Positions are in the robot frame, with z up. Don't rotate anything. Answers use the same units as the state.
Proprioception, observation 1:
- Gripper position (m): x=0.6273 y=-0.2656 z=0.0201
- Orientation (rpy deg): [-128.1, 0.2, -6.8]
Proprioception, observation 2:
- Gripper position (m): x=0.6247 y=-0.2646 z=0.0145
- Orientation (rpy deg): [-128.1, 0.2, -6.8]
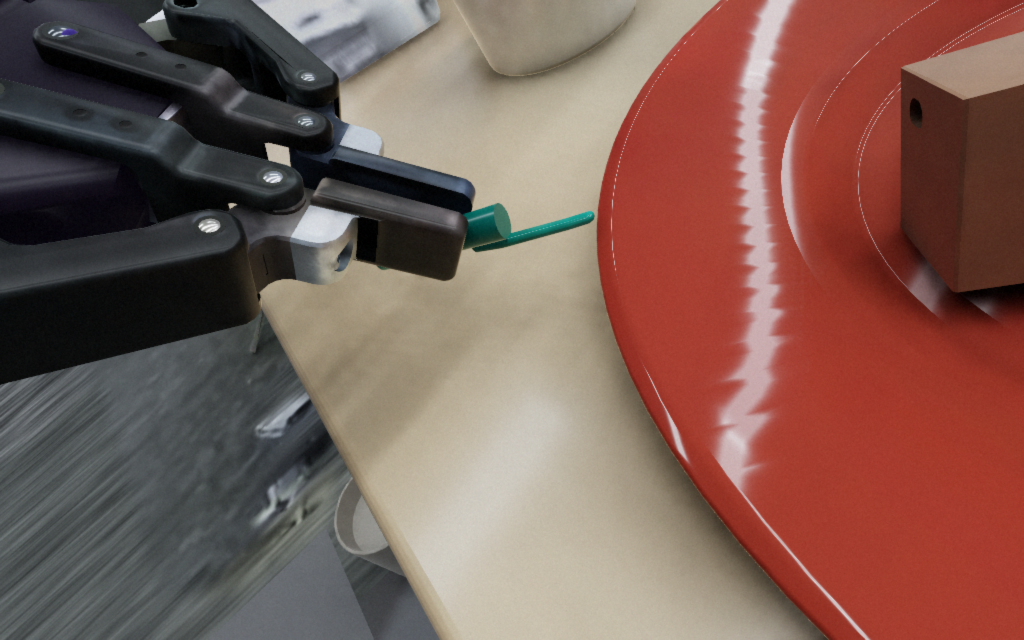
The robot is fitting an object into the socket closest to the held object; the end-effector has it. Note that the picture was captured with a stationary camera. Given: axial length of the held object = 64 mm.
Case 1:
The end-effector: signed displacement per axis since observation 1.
x=-0.0026 y=0.0010 z=-0.0056
